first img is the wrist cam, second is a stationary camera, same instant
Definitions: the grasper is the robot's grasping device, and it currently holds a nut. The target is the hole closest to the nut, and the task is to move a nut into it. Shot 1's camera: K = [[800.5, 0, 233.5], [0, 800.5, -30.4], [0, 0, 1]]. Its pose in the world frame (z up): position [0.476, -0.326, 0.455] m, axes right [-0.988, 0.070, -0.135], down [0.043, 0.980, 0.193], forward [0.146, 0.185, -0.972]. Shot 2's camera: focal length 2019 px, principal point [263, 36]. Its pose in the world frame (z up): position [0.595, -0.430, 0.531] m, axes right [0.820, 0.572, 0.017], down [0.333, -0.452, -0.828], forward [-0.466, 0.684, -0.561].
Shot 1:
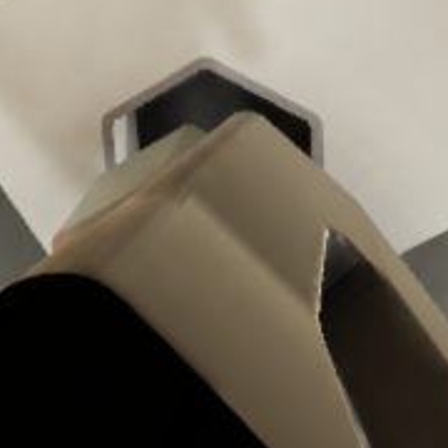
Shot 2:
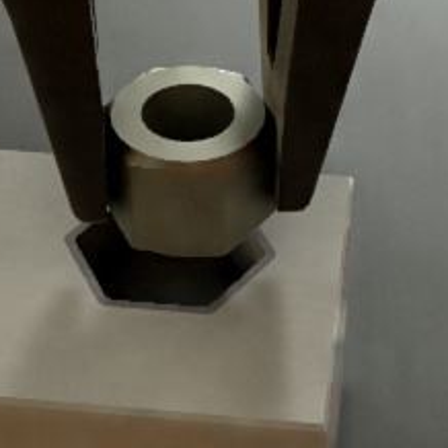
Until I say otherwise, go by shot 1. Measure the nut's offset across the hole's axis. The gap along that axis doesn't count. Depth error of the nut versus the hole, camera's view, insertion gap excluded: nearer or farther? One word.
farther
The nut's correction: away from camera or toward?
Toward the camera.
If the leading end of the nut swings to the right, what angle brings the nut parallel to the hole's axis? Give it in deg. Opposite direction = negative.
-1
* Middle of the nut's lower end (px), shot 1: [197, 225]
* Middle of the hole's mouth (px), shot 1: [213, 177]
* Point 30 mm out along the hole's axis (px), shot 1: [131, 404]
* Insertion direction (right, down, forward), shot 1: [0.14, -0.19, 0.97]
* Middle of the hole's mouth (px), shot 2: [169, 246]
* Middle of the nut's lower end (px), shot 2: [189, 206]
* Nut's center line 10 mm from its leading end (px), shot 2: [188, 136]
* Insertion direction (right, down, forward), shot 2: [-0.02, 0.83, 0.56]
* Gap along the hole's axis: 4.6 mm
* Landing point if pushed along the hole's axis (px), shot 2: [189, 238]
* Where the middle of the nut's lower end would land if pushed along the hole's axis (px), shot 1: [205, 201]
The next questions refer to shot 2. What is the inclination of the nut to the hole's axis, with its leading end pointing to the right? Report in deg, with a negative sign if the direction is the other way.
1
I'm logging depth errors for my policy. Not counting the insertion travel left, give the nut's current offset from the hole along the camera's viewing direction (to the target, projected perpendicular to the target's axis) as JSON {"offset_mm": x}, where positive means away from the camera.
{"offset_mm": 1.4}
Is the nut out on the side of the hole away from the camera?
Yes
